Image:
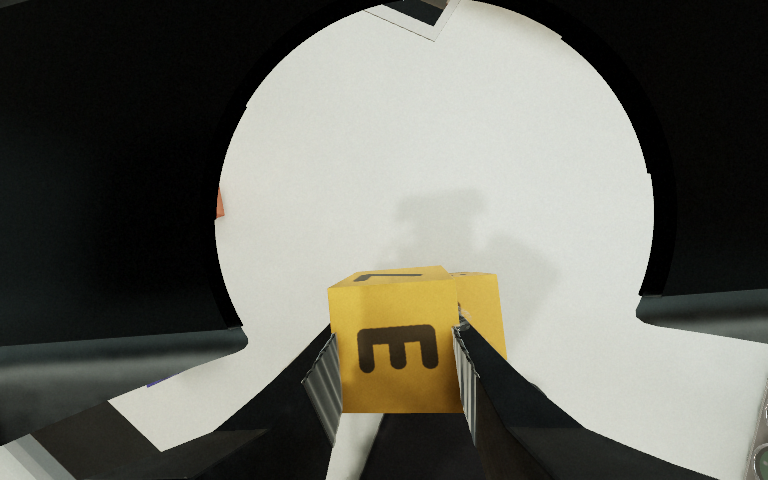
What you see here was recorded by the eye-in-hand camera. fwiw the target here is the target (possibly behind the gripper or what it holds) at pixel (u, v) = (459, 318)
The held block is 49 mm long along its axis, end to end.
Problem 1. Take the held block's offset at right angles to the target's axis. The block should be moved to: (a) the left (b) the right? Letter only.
b
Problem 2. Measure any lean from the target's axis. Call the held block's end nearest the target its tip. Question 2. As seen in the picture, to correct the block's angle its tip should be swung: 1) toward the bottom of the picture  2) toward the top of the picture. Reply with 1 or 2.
1
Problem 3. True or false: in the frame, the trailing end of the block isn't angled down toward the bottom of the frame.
False
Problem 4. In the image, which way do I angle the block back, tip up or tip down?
Tip down
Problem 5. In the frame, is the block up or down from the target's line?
It's up from the line in the frame.
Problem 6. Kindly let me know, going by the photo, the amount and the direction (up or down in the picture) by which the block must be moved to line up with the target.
Down, 5.3 mm
